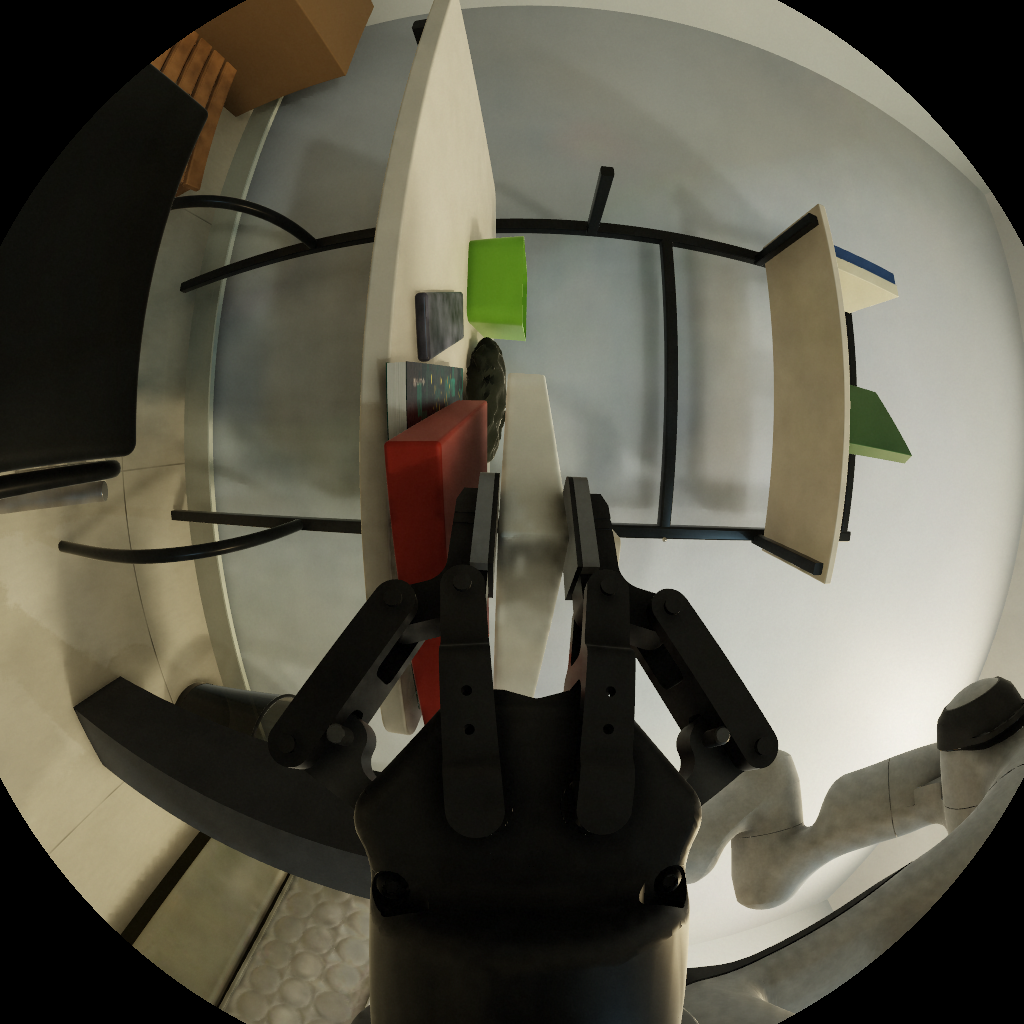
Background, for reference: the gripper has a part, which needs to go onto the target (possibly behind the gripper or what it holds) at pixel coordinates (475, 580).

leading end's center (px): (498, 571)
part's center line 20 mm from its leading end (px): (530, 572)
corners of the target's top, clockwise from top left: (441, 441), (487, 400), (489, 634), (467, 768)
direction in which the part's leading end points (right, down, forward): [-1.00, -0.05, -0.02]
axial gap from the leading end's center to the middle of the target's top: 15.0 mm
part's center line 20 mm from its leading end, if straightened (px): (530, 572)
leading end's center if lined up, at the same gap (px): (498, 582)
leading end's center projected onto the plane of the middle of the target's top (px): (474, 570)
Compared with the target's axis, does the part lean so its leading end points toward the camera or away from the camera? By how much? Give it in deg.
toward, 4°
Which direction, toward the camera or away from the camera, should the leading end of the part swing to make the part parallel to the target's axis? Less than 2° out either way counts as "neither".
away
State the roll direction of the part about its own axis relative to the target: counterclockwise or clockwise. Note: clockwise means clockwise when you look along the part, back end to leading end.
counterclockwise
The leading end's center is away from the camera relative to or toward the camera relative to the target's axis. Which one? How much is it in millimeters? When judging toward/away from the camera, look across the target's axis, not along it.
Can't tell exactly from this view: somewhere between 9.0 mm toward and 11.0 mm away. A closer look or another angle would help.
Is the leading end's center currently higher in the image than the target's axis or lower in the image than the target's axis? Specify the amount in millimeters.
higher, 6.7 mm
